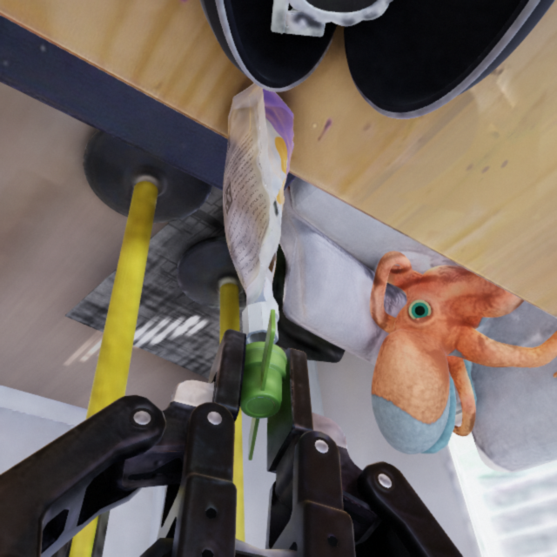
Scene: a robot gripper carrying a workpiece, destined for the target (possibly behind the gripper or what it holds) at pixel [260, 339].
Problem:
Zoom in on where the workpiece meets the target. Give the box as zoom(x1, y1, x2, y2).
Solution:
zoom(180, 290, 320, 430)
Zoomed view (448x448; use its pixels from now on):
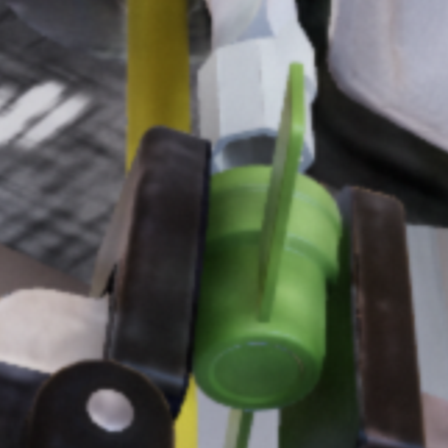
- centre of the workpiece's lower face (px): [256, 221]
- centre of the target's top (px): [258, 159]
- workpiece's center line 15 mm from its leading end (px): [257, 334]
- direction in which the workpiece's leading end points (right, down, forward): [-0.04, -0.64, 0.77]
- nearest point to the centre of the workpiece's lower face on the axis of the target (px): [261, 218]
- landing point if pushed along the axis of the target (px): [252, 162]
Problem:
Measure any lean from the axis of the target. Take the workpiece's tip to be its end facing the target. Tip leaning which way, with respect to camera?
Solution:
Away from the camera.
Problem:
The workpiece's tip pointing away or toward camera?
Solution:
away
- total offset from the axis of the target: 1 mm
